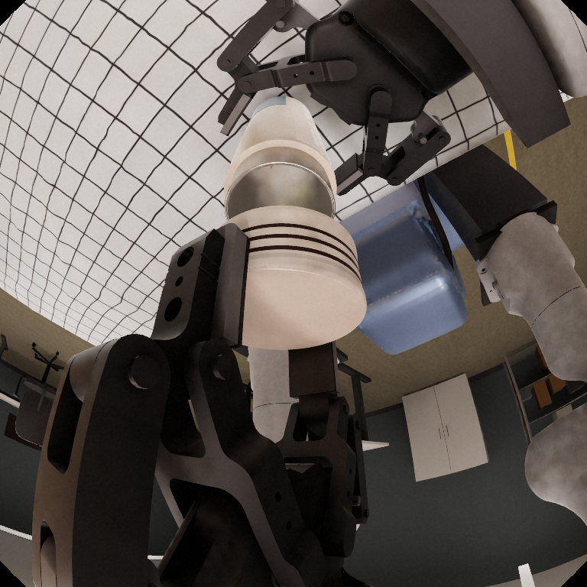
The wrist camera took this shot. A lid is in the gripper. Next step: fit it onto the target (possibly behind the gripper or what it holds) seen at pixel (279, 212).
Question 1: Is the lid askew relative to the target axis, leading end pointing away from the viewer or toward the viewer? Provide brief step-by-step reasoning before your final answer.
If it were straight, the lid would be seen about 44° from end-on
It's seen about 51° from end-on
Its rear end leans 51 - 44 = 7° away from the viewer, so its leading end points toward the viewer
Answer: Toward
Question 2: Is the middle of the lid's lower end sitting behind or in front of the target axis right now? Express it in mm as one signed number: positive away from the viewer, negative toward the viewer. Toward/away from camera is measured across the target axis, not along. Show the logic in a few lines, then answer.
Leading end at (281, 263), target at (279, 212)
Gap along the axis ≈ 30.3 mm
Pushed straight on, it lands at (281, 221)
Its miss has a component of 9.2 px away from the viewer
Scale that way ≈ 1.64 px/mm
Offset = 9.2 / 1.64 = 5.6 mm
Answer: 5.6
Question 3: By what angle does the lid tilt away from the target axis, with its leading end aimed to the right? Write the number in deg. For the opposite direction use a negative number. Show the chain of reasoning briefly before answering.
Leading end at (281, 263)
20 mm back along its center line: (281, 304)
If it were straight, that would be at (281, 300)
The difference has a component of 0.2 px to the left
At about 2.65 px/mm, that's 0.2 / 2.65 = 0.1 mm
Its rear end leans asin(0.1 / 20) = 0° that way
Answer: 0
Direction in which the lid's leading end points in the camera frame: [-0.02, -0.84, 0.54]
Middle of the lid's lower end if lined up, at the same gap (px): (279, 253)
